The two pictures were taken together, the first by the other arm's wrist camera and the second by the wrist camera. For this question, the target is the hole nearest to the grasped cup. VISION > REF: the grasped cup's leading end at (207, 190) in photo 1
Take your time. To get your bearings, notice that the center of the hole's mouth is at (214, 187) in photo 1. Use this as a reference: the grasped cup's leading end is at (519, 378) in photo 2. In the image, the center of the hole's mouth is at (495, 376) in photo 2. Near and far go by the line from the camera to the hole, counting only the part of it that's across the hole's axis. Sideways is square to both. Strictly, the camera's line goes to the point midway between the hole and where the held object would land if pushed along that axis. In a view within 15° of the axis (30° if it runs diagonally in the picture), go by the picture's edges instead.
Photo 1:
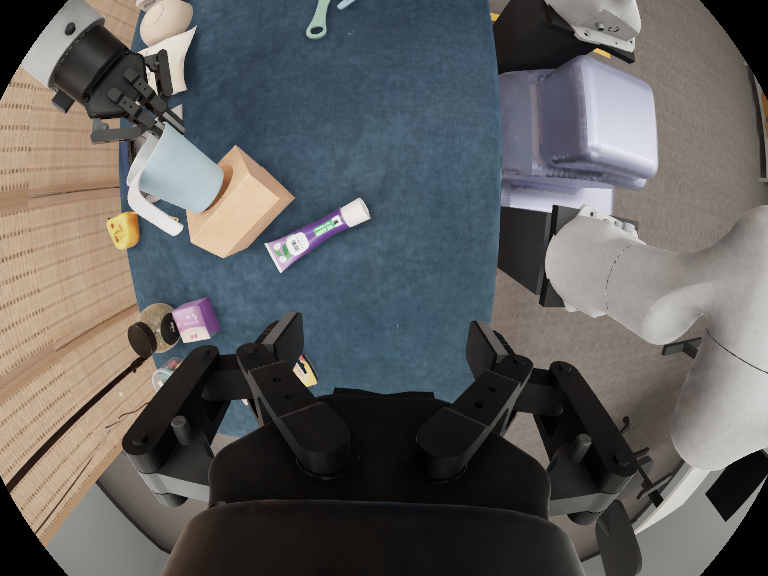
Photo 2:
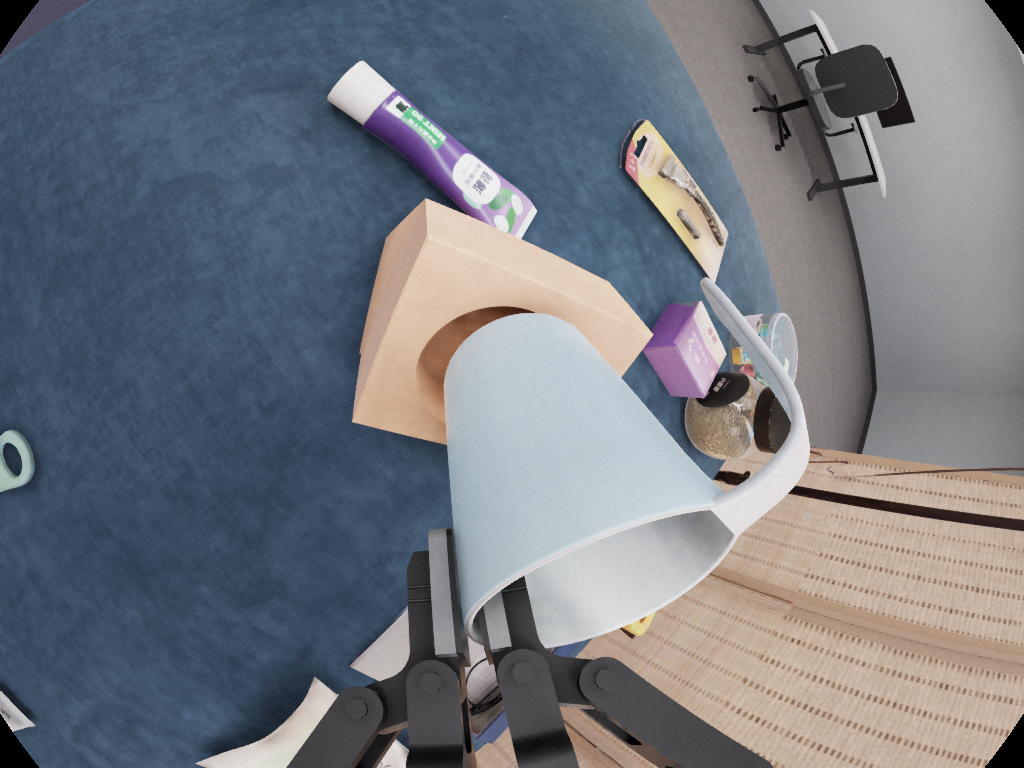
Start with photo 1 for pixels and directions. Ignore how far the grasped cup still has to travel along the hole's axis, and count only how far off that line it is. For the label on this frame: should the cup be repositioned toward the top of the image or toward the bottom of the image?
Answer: Top
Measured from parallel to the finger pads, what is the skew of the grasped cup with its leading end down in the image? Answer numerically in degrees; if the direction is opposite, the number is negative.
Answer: -4
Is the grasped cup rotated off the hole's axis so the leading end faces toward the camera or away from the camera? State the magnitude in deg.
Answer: away, 2°
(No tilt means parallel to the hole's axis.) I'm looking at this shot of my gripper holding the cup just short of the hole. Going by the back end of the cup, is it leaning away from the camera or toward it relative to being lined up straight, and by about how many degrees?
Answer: Toward the camera, 2°
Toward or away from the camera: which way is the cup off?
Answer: Toward the camera
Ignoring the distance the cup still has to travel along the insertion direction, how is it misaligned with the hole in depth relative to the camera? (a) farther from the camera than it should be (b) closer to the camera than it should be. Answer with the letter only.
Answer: b
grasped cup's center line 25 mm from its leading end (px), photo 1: (193, 181)
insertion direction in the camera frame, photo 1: [0.36, 0.28, 0.89]
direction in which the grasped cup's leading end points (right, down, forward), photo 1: [0.36, 0.24, 0.90]
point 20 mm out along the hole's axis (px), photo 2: (503, 405)
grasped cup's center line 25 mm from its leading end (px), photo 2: (535, 416)
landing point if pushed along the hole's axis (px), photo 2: (515, 366)
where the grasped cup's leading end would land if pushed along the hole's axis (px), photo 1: (212, 193)
